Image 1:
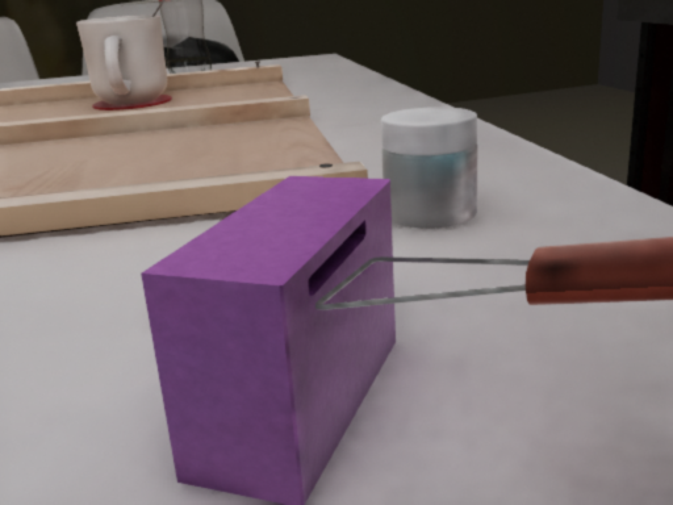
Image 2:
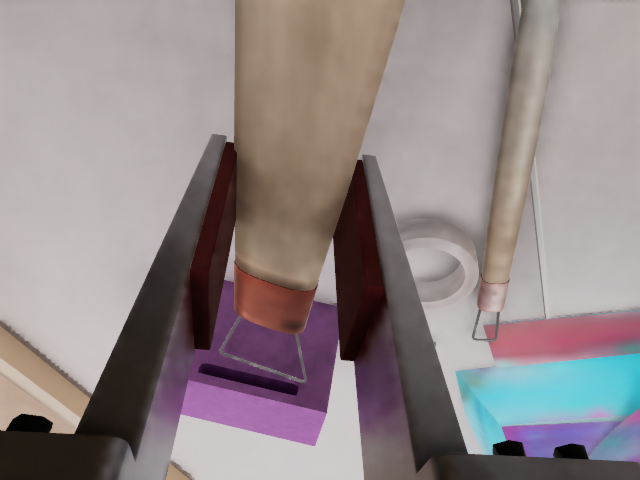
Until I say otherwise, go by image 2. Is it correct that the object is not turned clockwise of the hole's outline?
No
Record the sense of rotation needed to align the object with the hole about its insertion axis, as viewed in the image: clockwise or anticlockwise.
anticlockwise
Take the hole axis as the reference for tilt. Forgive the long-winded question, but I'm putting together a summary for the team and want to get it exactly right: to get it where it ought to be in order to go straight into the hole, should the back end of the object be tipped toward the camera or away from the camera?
Away
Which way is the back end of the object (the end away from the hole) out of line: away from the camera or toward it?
Toward it
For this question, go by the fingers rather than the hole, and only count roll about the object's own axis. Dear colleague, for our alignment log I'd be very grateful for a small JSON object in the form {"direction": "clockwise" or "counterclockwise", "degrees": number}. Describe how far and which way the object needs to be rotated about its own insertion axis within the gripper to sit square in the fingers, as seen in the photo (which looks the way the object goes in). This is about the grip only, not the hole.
{"direction": "counterclockwise", "degrees": 16}
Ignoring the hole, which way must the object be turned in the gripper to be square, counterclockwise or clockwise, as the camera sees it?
It must be turned counterclockwise in the gripper.
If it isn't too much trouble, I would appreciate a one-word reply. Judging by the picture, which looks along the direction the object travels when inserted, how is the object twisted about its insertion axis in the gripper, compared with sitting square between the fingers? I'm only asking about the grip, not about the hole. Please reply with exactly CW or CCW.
CW
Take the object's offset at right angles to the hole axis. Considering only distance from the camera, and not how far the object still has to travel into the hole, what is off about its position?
It is too far from the camera
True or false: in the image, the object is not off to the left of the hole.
True
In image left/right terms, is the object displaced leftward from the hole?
No
